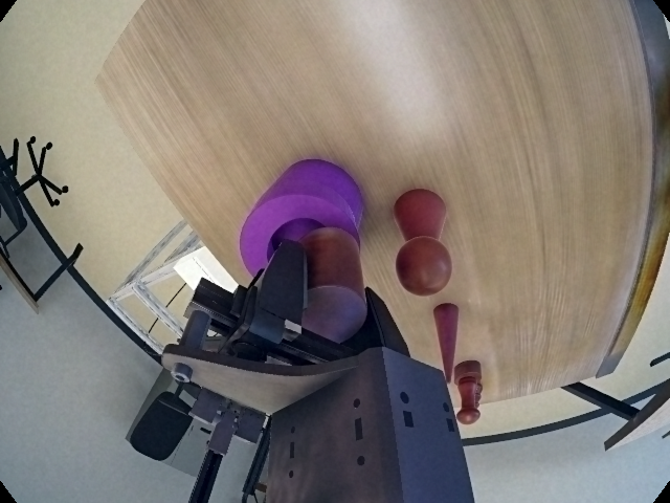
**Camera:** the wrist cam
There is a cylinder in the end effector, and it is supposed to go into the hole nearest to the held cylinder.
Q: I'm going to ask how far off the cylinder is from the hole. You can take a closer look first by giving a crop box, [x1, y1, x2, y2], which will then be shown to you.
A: [220, 130, 420, 330]
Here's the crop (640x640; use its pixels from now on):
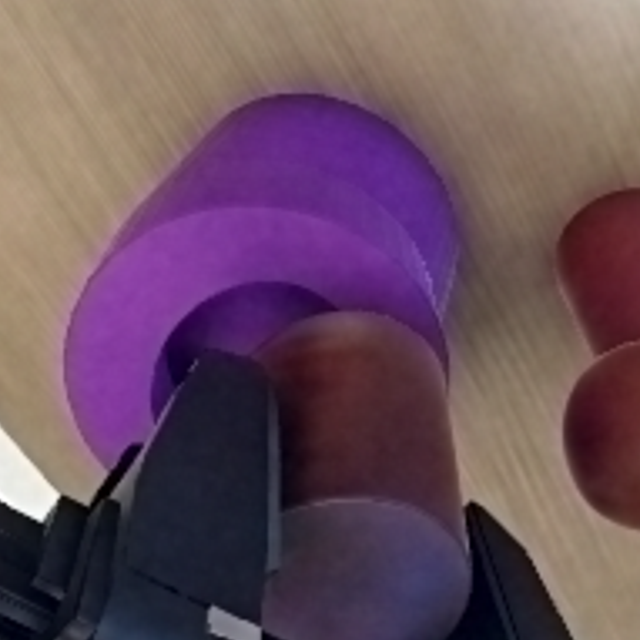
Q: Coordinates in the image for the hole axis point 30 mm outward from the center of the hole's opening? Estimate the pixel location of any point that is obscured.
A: [239, 496]
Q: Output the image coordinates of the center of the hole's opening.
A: [253, 390]
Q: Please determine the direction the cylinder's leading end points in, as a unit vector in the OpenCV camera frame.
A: [-0.02, -0.60, 0.80]
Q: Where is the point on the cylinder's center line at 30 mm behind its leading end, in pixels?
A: [326, 557]
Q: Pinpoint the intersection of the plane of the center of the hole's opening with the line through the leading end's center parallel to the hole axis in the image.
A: [329, 376]
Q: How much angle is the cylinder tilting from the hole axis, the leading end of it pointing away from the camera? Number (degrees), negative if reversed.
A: -5.8
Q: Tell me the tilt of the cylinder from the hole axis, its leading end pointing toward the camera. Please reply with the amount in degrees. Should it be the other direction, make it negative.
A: 5.8
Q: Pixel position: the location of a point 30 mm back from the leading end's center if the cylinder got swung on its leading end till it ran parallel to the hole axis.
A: [330, 541]
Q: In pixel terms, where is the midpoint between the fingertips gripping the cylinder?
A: [332, 478]
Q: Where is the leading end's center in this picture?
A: [329, 417]
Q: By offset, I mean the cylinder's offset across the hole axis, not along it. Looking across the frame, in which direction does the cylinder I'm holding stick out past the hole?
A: To the right.
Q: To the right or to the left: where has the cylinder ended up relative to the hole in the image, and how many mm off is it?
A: To the right, 12.9 mm
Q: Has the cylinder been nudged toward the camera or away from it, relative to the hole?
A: Toward it
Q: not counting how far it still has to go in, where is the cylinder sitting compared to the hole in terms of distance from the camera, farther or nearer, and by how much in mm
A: nearer, 3.8 mm
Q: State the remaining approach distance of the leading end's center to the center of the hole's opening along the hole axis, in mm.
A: 13.1 mm
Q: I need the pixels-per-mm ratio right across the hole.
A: 5.7
